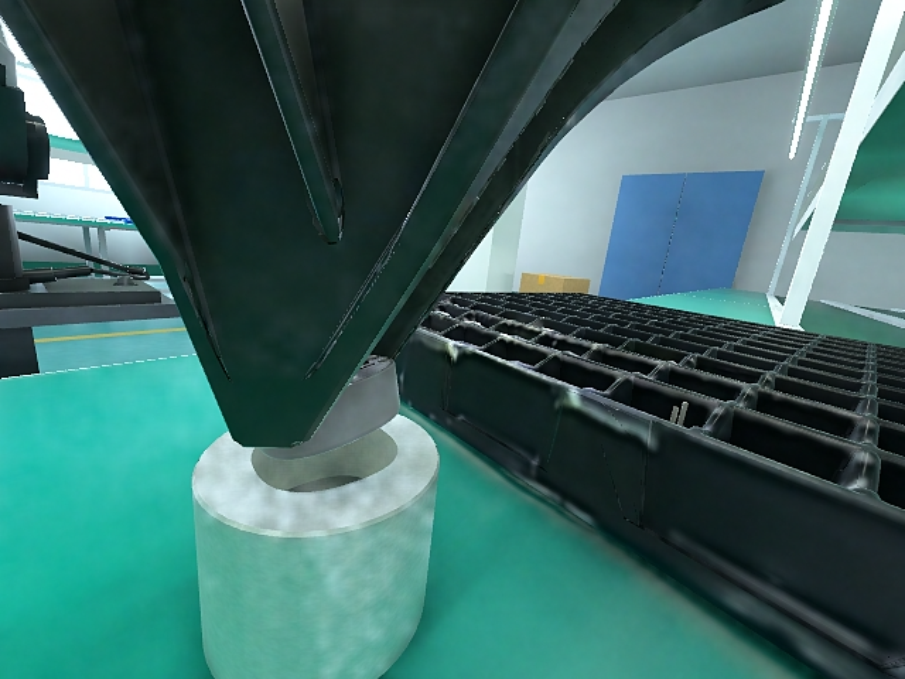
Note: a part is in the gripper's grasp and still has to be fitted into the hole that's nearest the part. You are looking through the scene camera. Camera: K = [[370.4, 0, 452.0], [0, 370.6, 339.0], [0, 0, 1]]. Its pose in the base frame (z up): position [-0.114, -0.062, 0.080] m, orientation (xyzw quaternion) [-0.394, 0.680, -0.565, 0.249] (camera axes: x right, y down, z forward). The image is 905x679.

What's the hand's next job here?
Swing the part's back end 14 deg right and 7 deg towards the camera, pivoting on its lower end. Shift the part 1 mm left and 4 mm away from the camera. Then guide it straight in.

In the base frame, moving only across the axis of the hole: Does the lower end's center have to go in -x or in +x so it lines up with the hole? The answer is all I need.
+x

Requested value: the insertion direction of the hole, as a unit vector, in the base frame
[0.00, 0.00, -1.00]

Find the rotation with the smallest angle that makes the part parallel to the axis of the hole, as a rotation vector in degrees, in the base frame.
[12, -11, 0]

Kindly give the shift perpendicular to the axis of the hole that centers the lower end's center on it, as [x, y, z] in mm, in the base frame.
[3.9, -0.4, 0.0]
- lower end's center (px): (333, 426)
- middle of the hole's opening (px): (328, 449)
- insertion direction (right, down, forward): [-0.11, 0.97, 0.24]
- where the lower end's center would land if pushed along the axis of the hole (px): (332, 459)
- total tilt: 16 deg
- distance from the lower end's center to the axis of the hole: 4 mm
